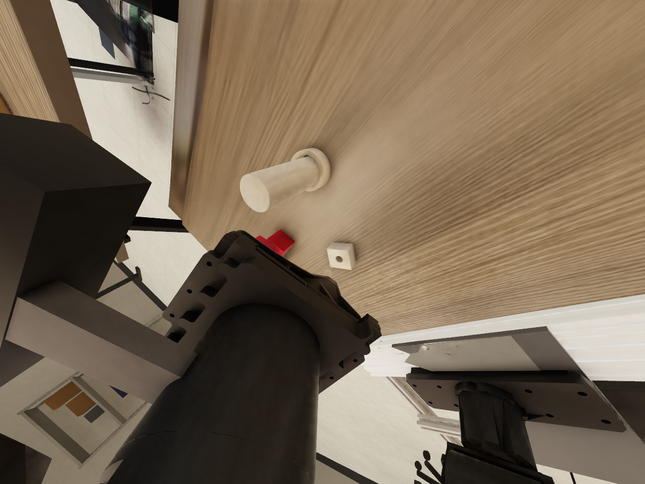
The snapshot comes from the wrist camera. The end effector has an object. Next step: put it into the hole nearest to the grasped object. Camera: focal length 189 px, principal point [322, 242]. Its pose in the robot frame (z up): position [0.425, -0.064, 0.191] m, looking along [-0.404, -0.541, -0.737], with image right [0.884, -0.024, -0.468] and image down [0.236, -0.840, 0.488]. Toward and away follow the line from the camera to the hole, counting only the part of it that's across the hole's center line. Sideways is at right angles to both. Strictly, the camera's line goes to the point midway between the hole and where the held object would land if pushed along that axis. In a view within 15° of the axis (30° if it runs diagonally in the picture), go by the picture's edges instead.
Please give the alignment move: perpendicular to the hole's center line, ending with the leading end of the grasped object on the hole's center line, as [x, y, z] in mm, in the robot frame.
[2.1, 2.3, 0.0]

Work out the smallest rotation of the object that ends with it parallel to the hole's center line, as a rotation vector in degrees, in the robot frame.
[18, -18, 0]

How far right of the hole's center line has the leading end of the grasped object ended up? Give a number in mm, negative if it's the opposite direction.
-0.8

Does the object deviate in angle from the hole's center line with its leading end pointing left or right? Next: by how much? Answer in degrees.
Unclear from this view: somewhere between 31° left and 5° right. A closer look or another angle would help.

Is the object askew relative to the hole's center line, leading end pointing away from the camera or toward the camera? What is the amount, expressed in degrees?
Unclear from this view: probably between 11° away and 59° away. I'd look again from closer, or from another side.

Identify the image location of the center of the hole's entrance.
[339, 259]

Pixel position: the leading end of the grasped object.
[328, 273]

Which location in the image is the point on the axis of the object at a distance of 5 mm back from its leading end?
[327, 274]

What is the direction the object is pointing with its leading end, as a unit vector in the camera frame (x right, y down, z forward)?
[0.16, -0.25, 0.95]

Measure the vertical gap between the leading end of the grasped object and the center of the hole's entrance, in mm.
26.3

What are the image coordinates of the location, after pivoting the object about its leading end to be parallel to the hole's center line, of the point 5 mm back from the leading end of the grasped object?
[326, 275]

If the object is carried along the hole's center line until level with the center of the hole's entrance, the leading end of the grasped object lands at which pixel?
[337, 260]

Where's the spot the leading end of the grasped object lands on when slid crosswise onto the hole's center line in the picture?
[329, 272]
